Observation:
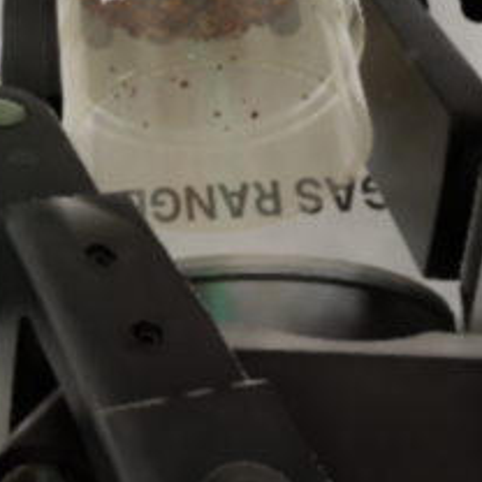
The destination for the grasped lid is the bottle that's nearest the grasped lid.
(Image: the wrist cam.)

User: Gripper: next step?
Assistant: Swing the grasped lid's tail end 9° nearer to the camera, pivoting on its leading end. Then push it straight on.
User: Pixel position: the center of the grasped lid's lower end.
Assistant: x=239, y=328
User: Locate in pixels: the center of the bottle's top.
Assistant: x=214, y=152
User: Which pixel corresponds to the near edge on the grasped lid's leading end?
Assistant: x=228, y=251
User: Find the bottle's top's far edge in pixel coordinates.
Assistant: x=225, y=234
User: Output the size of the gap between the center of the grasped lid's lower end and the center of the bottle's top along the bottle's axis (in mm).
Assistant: 22.9 mm
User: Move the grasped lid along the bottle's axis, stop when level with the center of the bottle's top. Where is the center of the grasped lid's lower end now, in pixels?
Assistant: x=216, y=152
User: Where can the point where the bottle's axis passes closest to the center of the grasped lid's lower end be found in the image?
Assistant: x=237, y=328
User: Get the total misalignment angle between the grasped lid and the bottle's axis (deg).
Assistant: 9°
